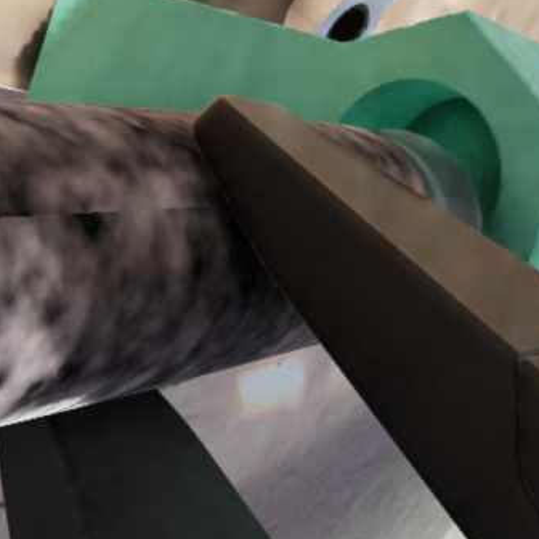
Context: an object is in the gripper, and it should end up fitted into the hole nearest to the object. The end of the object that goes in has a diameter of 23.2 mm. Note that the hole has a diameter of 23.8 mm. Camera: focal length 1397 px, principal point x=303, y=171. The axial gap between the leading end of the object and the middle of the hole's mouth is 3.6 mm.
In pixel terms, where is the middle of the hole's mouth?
x=408, y=174

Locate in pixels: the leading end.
x=395, y=223

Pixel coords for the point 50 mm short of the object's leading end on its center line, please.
x=164, y=241

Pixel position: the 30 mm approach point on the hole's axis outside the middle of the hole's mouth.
x=287, y=153

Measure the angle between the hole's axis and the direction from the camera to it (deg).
24.8°

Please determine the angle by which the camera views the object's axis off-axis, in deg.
23.8°

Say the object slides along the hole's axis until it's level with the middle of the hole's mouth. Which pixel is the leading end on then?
x=408, y=224

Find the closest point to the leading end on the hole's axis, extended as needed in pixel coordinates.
x=396, y=172

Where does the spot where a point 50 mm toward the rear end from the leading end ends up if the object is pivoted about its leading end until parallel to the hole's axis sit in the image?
x=154, y=198

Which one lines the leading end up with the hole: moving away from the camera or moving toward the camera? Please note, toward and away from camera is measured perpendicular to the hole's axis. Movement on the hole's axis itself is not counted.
away

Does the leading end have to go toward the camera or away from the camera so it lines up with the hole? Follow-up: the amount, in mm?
away, 0.9 mm

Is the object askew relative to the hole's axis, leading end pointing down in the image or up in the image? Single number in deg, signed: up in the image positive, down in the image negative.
4.1

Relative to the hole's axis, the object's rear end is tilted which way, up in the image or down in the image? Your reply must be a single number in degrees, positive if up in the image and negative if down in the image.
-4.1

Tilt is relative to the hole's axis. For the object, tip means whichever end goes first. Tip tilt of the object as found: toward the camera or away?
As found, the tip is tilted 1.8° away from the camera.
